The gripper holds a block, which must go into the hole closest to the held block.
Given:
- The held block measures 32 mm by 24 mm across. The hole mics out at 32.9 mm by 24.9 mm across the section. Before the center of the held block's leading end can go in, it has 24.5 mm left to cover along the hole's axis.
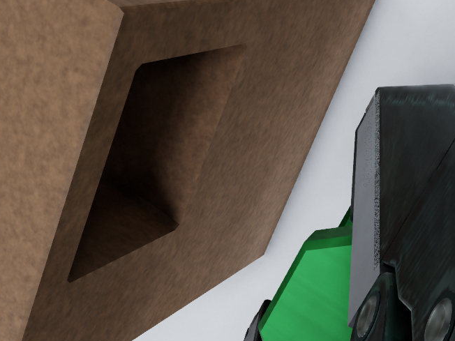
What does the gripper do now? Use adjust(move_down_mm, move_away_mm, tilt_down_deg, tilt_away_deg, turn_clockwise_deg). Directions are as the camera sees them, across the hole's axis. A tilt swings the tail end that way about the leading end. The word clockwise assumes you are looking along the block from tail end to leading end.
adjust(2.1, -1.7, -1, -7, 4)
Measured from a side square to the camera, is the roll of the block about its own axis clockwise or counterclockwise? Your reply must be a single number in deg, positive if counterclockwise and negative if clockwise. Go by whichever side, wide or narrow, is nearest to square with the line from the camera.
34
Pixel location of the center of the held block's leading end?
(318, 245)
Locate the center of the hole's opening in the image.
(161, 159)
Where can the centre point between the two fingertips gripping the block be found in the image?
(398, 267)
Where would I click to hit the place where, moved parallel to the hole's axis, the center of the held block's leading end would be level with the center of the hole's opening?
(174, 149)
